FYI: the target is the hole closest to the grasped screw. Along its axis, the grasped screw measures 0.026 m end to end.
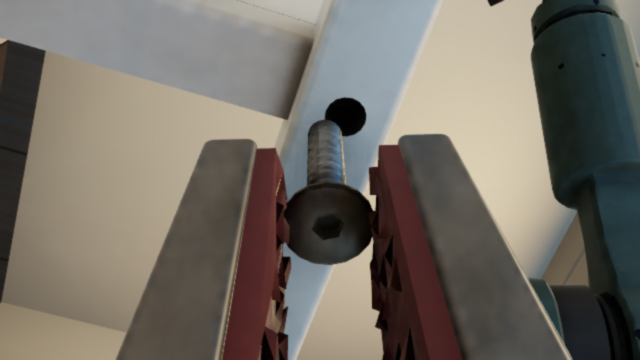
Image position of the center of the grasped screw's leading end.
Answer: [324, 133]
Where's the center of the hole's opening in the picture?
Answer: [345, 117]
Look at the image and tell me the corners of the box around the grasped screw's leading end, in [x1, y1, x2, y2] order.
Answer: [307, 118, 341, 148]
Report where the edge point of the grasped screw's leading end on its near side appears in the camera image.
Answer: [323, 118]
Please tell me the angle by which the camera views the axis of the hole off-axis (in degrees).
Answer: 22
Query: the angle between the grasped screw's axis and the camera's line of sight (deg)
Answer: 23
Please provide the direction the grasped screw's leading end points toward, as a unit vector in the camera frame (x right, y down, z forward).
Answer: [-0.01, -0.45, 0.89]
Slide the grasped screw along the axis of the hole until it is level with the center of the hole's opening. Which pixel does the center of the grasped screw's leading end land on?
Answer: [323, 112]
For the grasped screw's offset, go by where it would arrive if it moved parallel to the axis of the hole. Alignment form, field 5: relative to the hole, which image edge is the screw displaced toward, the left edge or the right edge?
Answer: Left edge
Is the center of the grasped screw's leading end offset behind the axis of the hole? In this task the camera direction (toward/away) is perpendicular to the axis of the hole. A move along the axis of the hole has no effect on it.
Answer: No
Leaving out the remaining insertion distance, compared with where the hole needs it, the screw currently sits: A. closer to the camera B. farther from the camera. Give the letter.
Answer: A
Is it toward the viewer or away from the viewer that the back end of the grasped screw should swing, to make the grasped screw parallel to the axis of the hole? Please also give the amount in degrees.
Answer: 0°
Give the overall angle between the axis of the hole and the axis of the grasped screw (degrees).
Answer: 1
